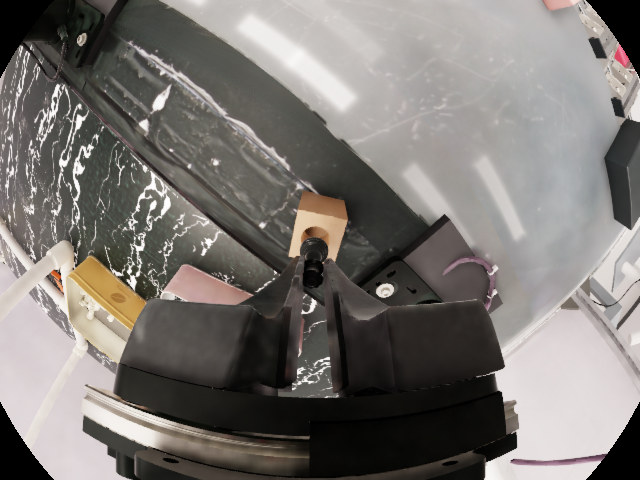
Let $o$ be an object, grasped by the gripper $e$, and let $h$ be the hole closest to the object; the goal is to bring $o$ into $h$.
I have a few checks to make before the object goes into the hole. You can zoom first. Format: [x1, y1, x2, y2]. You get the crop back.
[230, 170, 380, 320]
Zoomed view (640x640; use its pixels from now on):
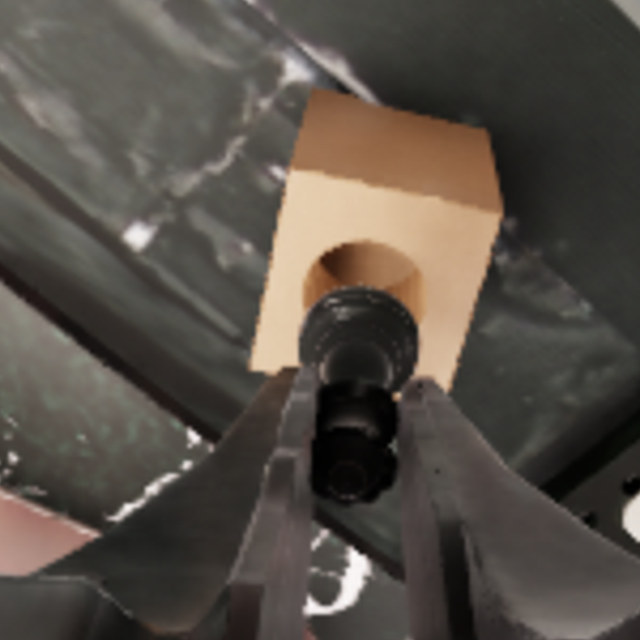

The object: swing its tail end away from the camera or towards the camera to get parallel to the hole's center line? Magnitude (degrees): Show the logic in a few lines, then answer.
Leading end at (359, 339)
30 mm back along its center line: (351, 440)
If it were straight, that would be at (350, 453)
The difference has a component of 13.4 px towards the camera
At about 5.97 px/mm, that's 13.4 / 5.97 = 2.2 mm
Its tail end leans asin(2.2 / 30) = 4° that way, so its leading end points away from the camera
So: 4° away

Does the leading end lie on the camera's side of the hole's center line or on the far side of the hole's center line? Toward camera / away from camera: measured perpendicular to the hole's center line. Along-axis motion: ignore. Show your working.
Leading end at (359, 339), hole at (364, 297)
Gap along the axis ≈ 28.5 mm
Pushed straight in, it lands at (366, 259)
Its miss has a component of 38.1 px towards the camera
Scale that way ≈ 4.82 px/mm
Offset = 38.1 / 4.82 = 7.9 mm
So: camera's side

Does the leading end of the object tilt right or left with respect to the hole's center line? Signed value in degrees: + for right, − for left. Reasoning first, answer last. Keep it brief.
Leading end at (359, 339)
30 mm back along its center line: (351, 440)
If it were straight, that would be at (350, 453)
The difference has a component of 0.2 px left
At about 7.48 px/mm, that's 0.2 / 7.48 = 0.0 mm
Its tail end leans asin(0.0 / 30) = 0° that way
So: 0
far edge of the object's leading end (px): (355, 392)
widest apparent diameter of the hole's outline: 126 px
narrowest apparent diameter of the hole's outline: 110 px
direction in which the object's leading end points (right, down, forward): [0.02, -0.41, 0.91]
